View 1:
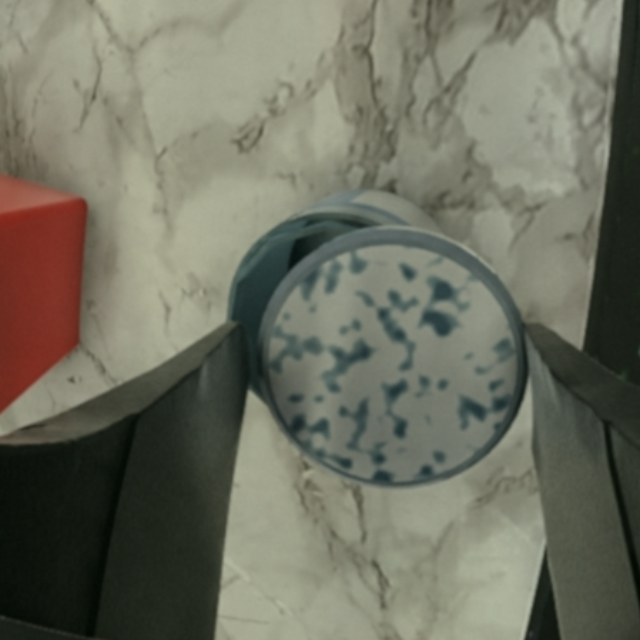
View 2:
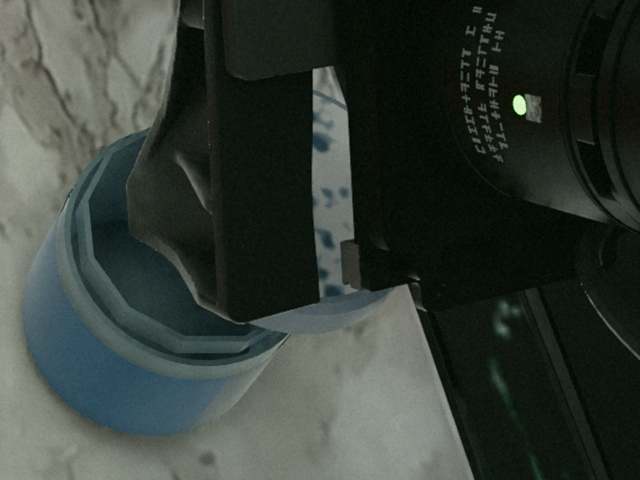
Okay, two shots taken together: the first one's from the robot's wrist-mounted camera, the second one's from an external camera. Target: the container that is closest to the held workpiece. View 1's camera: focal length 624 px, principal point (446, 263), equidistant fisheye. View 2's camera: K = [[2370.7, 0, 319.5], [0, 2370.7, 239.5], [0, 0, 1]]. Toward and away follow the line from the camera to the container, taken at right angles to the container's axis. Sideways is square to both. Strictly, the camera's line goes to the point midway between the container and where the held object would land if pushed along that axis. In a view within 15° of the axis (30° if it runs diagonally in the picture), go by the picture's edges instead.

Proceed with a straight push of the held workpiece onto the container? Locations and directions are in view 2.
No. Swing the held workpiece's back end 7.6 deg to the near side, pivoting on its leading end. Shift the held workpiece 13 mm left and 13 mm to the near side. Then push it straight on.
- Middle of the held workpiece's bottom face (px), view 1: (393, 356)
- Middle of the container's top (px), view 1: (328, 337)
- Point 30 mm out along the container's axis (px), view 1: (295, 385)
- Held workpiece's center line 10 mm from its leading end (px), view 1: (391, 369)
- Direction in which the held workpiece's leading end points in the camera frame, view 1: [-0.03, -0.14, 0.99]
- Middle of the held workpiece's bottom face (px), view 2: (279, 214)
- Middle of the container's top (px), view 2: (202, 229)
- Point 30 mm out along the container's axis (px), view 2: (238, 174)
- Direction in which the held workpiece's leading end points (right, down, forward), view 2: [-0.36, 0.51, 0.78]
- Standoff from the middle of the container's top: 5 mm
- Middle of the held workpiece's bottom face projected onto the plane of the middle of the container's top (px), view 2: (272, 222)
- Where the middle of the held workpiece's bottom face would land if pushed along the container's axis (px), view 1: (396, 349)

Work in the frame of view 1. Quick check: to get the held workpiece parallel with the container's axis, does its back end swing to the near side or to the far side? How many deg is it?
Far side, 7.3 deg

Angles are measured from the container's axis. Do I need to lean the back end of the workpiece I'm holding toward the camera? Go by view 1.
No.
